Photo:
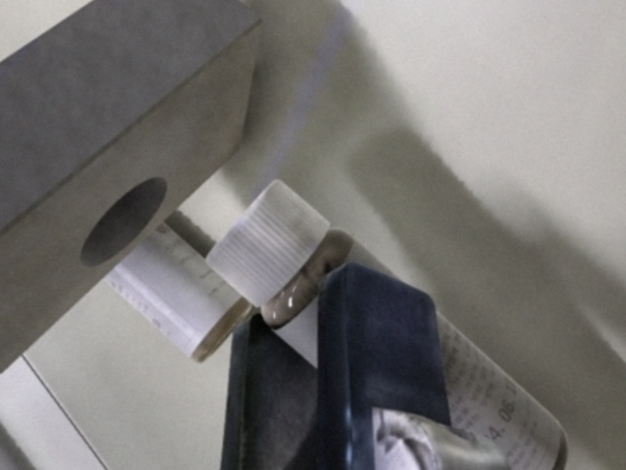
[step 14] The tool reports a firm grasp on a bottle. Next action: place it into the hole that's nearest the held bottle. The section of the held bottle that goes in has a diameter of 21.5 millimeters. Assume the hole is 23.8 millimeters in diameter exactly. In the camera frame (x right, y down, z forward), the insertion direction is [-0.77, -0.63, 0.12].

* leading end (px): [240, 218]
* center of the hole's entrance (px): [125, 222]
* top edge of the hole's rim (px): [165, 179]
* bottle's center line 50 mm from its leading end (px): [429, 384]
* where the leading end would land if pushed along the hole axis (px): [166, 156]
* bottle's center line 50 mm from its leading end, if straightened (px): [449, 393]

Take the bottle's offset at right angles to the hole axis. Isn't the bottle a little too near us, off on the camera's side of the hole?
Yes

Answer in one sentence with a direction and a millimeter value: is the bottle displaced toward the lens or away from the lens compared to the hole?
It is displaced 8.5 mm toward the lens.

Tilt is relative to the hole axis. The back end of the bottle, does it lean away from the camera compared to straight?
Yes

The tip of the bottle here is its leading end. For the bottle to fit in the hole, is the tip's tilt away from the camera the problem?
No
